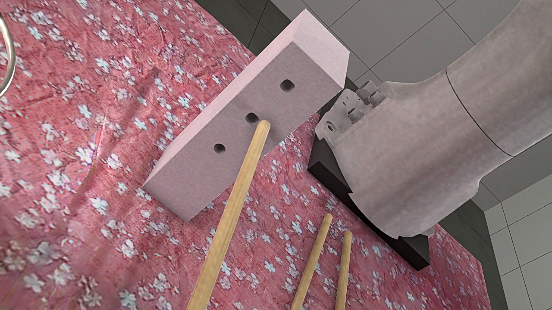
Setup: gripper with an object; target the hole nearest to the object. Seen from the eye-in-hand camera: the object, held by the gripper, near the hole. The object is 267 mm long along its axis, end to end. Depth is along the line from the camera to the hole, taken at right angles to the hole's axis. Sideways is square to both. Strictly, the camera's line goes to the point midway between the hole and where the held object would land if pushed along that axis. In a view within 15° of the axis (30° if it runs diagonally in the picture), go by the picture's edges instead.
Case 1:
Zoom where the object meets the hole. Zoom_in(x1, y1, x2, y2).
zoom_in(220, 70, 320, 170)
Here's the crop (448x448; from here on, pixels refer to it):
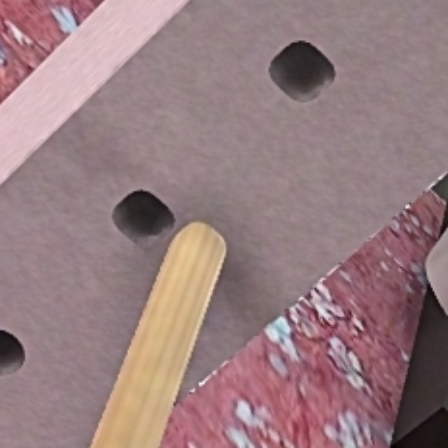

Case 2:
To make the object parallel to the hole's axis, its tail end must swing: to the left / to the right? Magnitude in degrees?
left, 0.3°
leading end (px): (201, 239)
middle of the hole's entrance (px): (143, 218)
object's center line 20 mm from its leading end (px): (174, 312)
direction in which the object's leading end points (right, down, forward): [0.16, -0.52, 0.84]
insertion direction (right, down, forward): [0.17, -0.53, 0.83]
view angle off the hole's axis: 30.9°
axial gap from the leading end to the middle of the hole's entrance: 4.0 mm
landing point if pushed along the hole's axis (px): (207, 225)
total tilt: 0.8°
